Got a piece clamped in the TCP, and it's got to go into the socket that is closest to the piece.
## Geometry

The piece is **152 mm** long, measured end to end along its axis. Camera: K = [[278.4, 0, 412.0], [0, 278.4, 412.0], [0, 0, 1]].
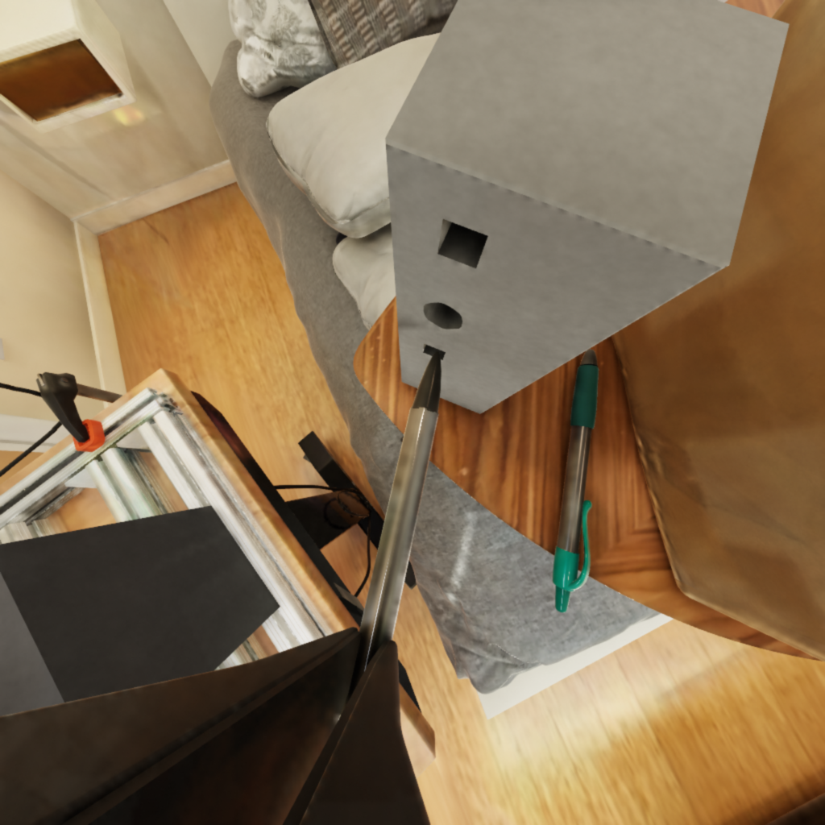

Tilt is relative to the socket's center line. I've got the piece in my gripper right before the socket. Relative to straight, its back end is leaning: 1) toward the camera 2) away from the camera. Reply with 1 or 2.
1
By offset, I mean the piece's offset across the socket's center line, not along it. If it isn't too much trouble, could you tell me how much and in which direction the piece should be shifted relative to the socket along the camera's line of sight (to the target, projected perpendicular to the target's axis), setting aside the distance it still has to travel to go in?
8.2 mm toward the camera
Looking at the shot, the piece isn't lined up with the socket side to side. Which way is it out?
Right
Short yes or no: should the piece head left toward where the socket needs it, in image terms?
Yes
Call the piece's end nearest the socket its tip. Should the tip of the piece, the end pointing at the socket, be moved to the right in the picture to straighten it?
Yes
